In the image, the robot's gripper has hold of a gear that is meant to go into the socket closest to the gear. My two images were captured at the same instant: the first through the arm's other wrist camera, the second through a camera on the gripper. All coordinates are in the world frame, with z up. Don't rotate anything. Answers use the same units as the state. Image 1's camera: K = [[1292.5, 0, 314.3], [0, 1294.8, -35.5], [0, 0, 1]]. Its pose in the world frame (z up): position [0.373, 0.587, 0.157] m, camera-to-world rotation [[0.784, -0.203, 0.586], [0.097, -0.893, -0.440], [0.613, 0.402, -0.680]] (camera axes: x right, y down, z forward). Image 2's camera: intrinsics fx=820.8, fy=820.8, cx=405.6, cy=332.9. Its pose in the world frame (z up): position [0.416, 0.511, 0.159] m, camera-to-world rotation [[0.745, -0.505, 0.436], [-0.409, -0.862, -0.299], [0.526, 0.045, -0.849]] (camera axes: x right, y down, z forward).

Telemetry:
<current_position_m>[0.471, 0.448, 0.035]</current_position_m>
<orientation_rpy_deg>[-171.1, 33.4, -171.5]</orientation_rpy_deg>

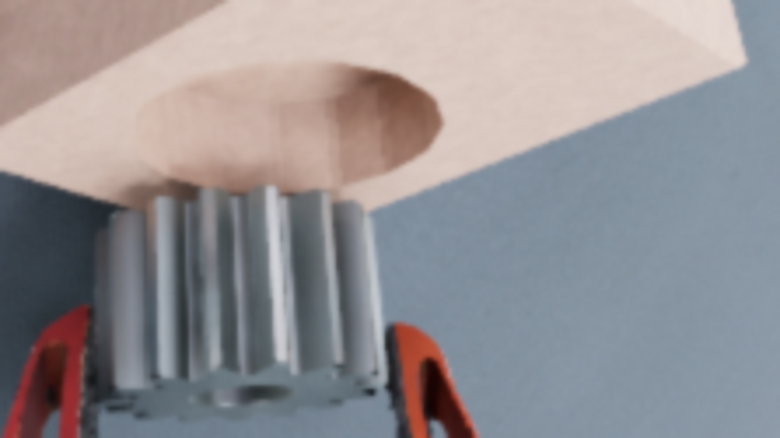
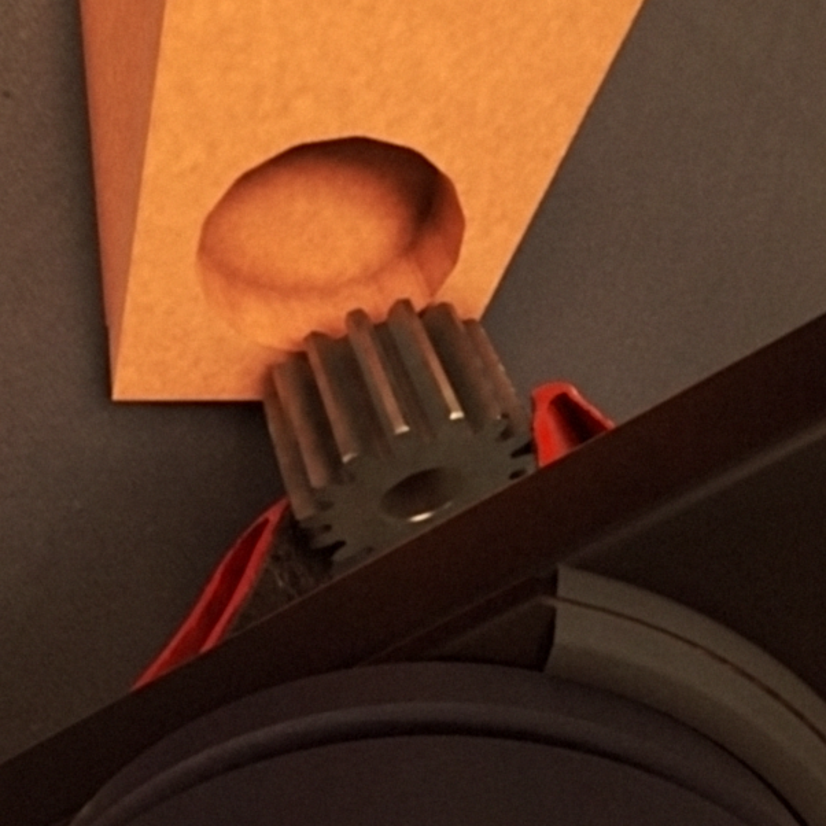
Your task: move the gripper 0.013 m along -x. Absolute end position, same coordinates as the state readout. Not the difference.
[0.458, 0.448, 0.035]
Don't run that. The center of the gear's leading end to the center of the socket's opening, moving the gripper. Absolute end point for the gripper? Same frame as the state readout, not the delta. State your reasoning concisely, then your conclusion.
Now at [0.471, 0.448, 0.035]
Move by [-0.003, 0.027, 0.014]
x: 0.471 - 0.003 = 0.468
y: 0.448 + 0.027 = 0.475
z: 0.035 + 0.014 = 0.049
=> [0.468, 0.475, 0.049]
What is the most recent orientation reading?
[-171.1, 33.4, -171.5]
